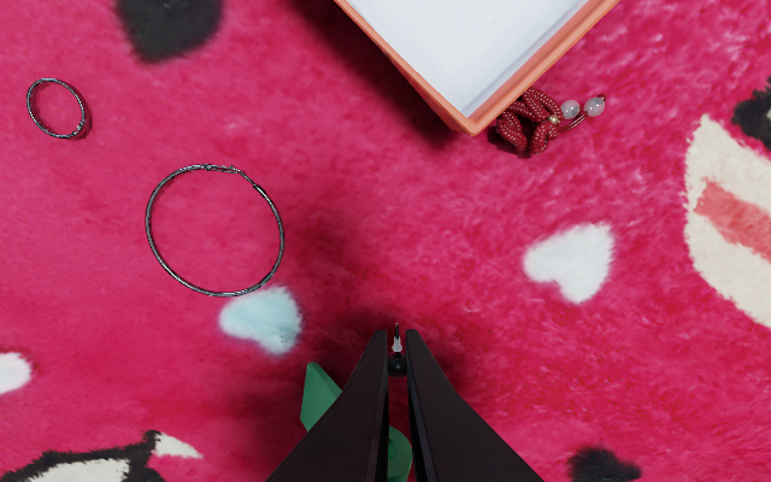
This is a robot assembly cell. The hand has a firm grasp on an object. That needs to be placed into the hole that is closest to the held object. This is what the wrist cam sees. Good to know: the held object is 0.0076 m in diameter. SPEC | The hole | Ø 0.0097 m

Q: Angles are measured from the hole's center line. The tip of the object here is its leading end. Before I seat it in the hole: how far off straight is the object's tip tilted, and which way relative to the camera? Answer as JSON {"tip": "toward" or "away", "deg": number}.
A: {"tip": "away", "deg": 5}
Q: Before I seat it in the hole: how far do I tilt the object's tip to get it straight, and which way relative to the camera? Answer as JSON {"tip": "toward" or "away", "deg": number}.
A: {"tip": "toward", "deg": 5}
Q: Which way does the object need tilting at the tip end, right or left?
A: Left
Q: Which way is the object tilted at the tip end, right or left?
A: Right
